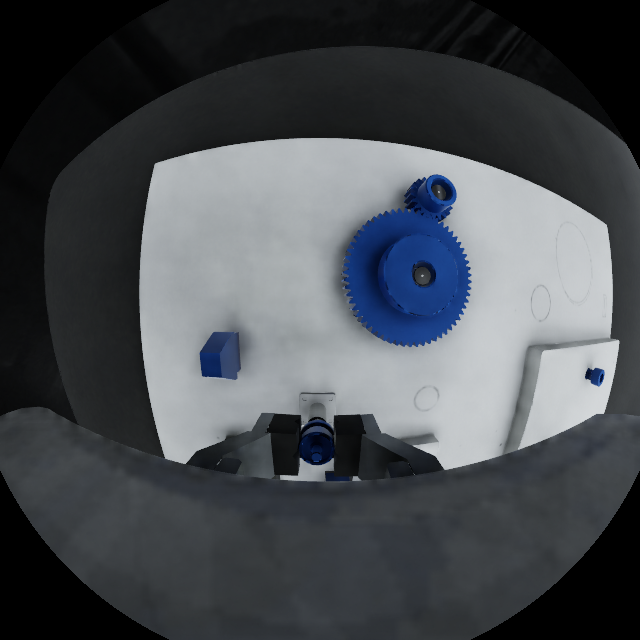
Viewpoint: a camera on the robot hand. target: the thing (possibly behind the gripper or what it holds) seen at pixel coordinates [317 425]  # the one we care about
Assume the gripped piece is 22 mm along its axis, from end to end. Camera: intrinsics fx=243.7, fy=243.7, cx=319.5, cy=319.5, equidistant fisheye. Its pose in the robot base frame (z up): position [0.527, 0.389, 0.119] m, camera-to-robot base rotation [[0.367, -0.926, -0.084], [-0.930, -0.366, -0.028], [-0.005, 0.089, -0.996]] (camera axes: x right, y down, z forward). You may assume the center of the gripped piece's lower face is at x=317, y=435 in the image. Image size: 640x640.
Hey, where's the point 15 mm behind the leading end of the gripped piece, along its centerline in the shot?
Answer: x=316, y=449
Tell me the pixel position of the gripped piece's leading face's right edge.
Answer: x=335, y=436
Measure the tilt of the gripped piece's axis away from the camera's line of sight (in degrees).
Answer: 19
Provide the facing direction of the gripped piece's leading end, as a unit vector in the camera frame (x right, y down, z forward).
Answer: [0.01, 0.14, 0.99]
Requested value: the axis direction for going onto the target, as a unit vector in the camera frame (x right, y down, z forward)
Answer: [0.01, -0.09, 1.00]
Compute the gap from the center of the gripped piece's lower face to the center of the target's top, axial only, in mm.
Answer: 5.9
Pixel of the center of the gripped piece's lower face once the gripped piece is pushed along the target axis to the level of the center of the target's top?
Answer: x=317, y=428
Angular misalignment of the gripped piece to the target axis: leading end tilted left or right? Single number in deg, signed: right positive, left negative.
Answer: 1
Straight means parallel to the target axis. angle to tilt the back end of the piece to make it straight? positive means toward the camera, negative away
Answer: -13°
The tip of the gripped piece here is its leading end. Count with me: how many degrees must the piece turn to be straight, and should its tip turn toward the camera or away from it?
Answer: 13 degrees, toward the camera.
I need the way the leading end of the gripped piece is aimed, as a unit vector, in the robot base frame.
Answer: [-0.21, -0.09, -0.97]
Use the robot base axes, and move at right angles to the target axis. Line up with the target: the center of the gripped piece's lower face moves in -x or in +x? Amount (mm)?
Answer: 1.5 mm +x
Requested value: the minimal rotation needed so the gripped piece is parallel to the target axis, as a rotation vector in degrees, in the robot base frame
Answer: [5, -12, 0]
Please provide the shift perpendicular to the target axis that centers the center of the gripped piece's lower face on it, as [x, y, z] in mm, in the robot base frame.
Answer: [1.5, 0.8, 0.0]
